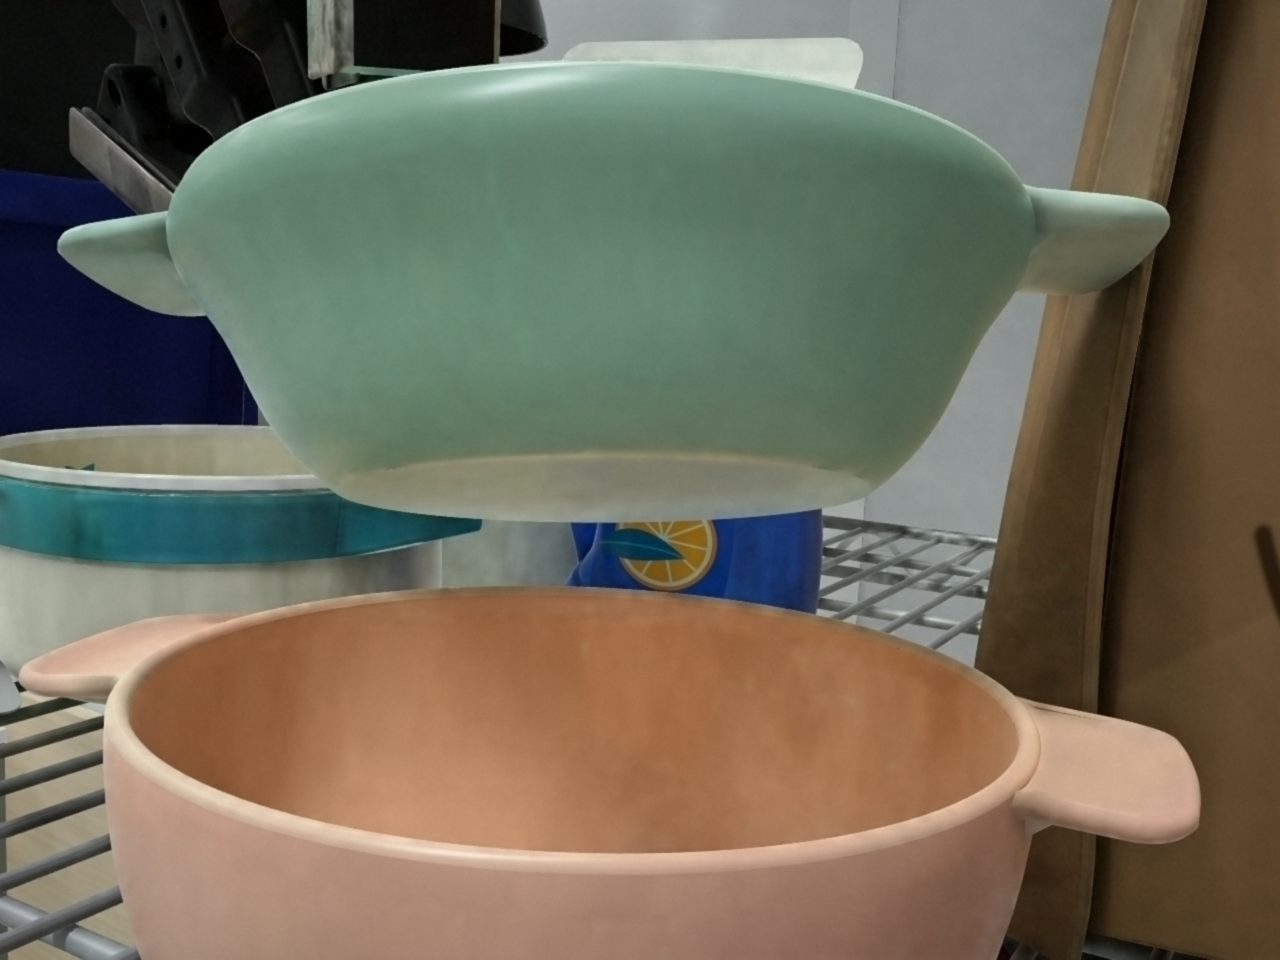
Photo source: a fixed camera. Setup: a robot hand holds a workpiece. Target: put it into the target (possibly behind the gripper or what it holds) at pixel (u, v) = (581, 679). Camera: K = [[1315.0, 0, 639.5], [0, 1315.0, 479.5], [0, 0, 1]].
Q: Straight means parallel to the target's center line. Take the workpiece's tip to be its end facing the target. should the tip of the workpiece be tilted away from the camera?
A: yes
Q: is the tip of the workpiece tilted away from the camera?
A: no
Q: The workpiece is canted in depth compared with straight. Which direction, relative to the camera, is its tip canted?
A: Toward the camera
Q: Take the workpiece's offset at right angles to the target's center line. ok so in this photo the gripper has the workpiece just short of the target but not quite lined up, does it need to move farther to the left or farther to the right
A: farther to the left
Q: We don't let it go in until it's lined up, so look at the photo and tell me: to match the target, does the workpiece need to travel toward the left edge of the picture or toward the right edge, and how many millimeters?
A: Toward the left edge, 2.2 mm
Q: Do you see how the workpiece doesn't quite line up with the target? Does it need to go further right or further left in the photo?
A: It needs to go further left.
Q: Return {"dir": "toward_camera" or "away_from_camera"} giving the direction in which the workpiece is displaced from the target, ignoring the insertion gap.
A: {"dir": "away_from_camera"}
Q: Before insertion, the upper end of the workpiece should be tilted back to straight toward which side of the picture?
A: Right
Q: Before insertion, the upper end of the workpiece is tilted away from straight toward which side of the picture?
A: Left
